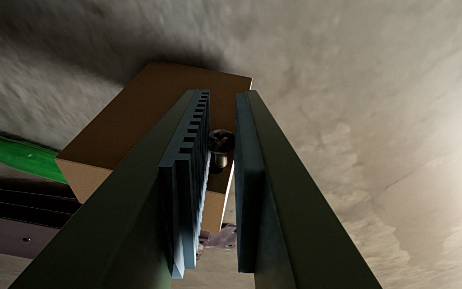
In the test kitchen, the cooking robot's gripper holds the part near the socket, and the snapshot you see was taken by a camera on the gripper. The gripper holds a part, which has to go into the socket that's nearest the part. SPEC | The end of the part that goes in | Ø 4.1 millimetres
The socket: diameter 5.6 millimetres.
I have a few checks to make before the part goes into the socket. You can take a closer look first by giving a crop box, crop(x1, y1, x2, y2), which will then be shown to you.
crop(170, 80, 270, 180)
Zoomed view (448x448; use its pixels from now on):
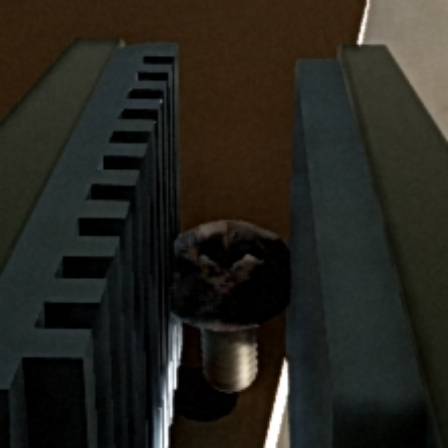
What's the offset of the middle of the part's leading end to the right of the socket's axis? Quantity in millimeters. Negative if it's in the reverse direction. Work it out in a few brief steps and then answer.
Leading end at x=230, y=374, socket at x=202, y=393
Gap along the axis ≈ 1.8 mm
Pushed straight in, it lands at x=228, y=388
Its miss has a component of 25.1 px right
Scale that way ≈ 12.6 px/mm
Offset = 25.1 / 12.6 = 2.0 mm
=> 2.0
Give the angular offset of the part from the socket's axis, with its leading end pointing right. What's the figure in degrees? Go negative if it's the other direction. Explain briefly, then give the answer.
Leading end at x=230, y=374
10 mm back along its center line: x=227, y=284
If it were straight, that would be at x=241, y=282
The difference has a component of 14.5 px left
At about 13.87 px/mm, that's 14.5 / 13.87 = 1.0 mm
Its rear end leans asin(1.0 / 10) = 6° that way, so its leading end points right
=> 6
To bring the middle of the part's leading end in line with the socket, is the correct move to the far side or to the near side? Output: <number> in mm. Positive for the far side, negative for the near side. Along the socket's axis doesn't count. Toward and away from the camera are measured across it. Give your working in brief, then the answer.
Leading end at x=230, y=374, socket at x=202, y=393
Gap along the axis ≈ 1.8 mm
Pushed straight in, it lands at x=228, y=388
Its miss has a component of 7.8 px to the far side
Scale that way ≈ 9.55 px/mm
Offset = 7.8 / 9.55 = 0.8 mm
=> -0.8
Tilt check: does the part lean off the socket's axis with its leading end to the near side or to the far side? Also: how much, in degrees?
far side, 2°
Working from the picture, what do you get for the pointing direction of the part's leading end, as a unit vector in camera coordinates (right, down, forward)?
[-0.01, 0.70, 0.71]
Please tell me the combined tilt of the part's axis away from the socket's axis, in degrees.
6°
